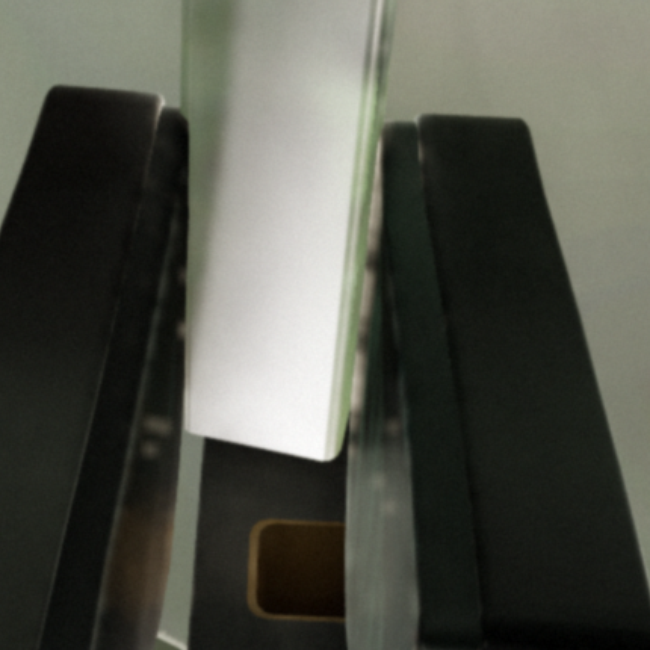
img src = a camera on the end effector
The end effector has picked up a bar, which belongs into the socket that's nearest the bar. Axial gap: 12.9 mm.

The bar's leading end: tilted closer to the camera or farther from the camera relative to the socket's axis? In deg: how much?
farther, 6°

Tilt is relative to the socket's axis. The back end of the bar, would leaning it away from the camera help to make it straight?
Yes

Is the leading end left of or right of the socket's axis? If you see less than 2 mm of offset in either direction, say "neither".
left

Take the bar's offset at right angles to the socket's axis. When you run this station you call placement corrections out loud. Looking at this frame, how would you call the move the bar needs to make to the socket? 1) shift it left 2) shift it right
2

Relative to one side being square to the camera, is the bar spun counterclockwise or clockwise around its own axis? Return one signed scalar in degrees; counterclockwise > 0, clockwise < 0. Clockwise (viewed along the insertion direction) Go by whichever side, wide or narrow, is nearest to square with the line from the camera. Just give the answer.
-10

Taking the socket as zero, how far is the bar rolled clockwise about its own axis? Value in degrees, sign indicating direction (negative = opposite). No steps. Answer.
+11

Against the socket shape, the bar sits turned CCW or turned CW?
CW

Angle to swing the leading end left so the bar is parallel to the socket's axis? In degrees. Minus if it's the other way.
-1

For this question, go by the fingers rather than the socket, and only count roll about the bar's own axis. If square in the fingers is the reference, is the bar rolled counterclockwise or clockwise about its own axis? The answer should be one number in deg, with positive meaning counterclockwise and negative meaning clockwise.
-11
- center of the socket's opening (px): (346, 570)
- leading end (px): (265, 415)
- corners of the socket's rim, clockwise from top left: (258, 522), (432, 530), (439, 622), (255, 613)
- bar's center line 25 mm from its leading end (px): (285, 83)
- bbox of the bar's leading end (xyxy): [174, 365, 353, 469]
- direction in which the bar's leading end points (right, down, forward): [-0.04, 0.77, 0.63]
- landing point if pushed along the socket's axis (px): (258, 564)
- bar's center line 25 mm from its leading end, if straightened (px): (282, 49)
